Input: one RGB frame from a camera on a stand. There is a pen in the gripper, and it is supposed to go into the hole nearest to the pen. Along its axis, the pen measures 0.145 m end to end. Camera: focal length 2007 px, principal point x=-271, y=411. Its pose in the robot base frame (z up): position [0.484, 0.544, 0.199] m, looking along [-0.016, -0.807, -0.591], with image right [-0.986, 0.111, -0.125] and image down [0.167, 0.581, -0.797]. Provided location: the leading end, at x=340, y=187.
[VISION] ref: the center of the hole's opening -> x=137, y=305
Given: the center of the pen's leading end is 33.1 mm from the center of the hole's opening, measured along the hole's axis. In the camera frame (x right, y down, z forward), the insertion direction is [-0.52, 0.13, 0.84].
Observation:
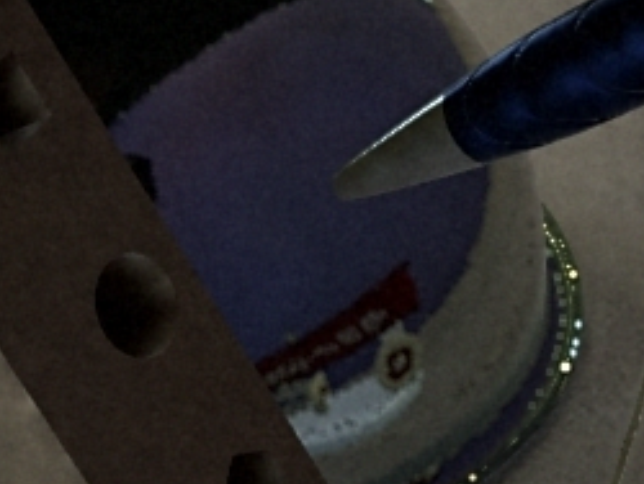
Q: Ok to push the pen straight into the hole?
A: No. Tilt the pen's tail end 9° down in the image and 5° toward the camera, pivoting on its leading end. Move the pen 6.5 mm down in the image and 1.8 mm away from the camera. Then push it straight in.
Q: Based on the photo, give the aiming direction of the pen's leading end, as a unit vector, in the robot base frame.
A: [0.57, -0.52, -0.63]
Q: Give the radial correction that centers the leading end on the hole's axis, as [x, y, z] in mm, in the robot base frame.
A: [-2.1, 2.9, -5.7]
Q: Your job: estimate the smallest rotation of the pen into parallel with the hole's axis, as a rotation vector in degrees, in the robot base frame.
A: [-8, -1, -6]
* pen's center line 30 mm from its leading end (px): x=610, y=55
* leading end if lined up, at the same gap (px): x=368, y=247
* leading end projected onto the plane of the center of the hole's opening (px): x=111, y=253
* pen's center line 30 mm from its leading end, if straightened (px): x=611, y=109
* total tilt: 10°
